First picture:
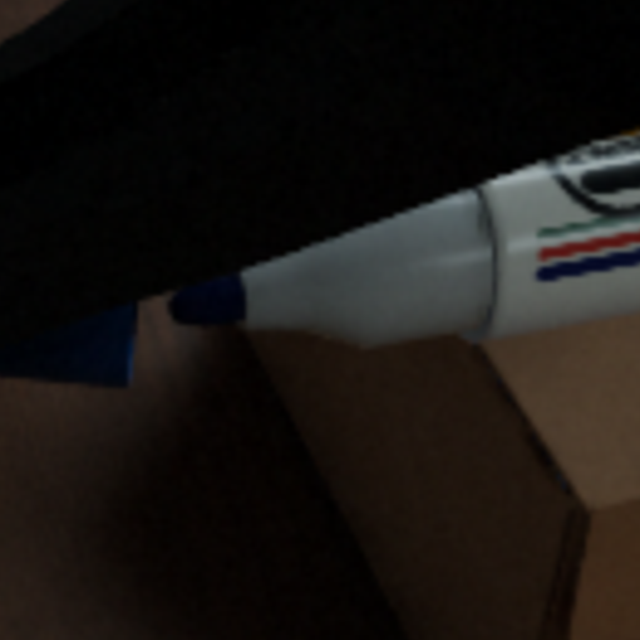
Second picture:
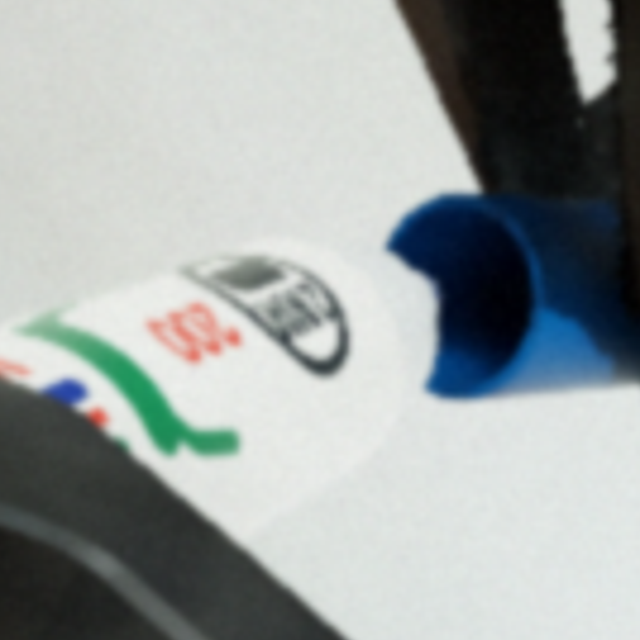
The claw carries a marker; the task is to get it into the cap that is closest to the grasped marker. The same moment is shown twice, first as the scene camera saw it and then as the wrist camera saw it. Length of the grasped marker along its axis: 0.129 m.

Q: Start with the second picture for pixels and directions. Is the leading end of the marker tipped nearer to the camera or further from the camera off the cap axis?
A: further
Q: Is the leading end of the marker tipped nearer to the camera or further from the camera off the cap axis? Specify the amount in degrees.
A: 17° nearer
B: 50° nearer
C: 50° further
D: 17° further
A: D
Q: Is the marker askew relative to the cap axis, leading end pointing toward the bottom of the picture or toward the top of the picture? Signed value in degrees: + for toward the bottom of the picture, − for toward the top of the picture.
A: -9
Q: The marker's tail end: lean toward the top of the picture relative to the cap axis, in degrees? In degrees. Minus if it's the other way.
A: -9
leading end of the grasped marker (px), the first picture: (167, 310)
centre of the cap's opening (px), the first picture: (135, 301)
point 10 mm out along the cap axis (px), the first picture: (248, 311)
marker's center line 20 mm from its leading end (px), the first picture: (384, 271)
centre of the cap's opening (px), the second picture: (455, 297)
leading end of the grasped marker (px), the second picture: (426, 292)
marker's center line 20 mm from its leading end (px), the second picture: (330, 339)
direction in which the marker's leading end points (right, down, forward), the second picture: [0.34, -0.23, 0.91]
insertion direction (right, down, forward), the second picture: [0.60, -0.07, 0.80]
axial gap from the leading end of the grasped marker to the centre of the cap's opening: 0.29 cm
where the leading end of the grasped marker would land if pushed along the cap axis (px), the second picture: (448, 292)
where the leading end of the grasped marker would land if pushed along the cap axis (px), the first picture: (135, 307)
